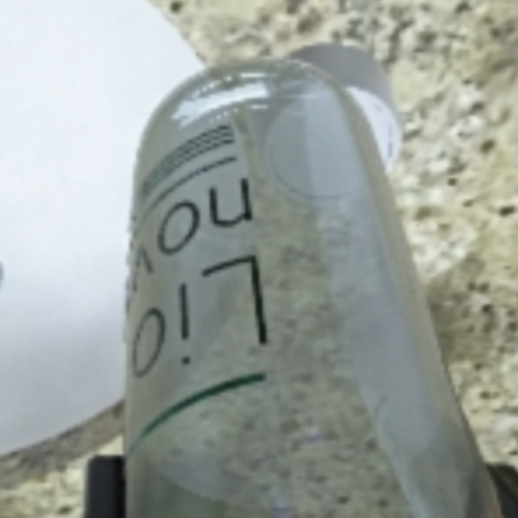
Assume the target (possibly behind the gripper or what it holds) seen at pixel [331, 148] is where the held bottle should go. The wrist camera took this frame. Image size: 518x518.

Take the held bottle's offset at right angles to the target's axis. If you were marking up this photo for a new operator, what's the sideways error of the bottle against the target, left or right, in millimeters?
Left, 18 mm
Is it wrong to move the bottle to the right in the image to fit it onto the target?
No
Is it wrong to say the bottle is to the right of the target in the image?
Yes
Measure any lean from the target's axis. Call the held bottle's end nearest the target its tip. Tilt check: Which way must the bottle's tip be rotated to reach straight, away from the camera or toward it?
The tip must be rotated 5.2° away from the camera.
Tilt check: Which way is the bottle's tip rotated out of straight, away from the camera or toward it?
The tip is rotated 5.2° toward the camera.
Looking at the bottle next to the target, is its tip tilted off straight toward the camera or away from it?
Its tip is tilted off toward the camera.
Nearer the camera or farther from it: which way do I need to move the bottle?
Farther from it.
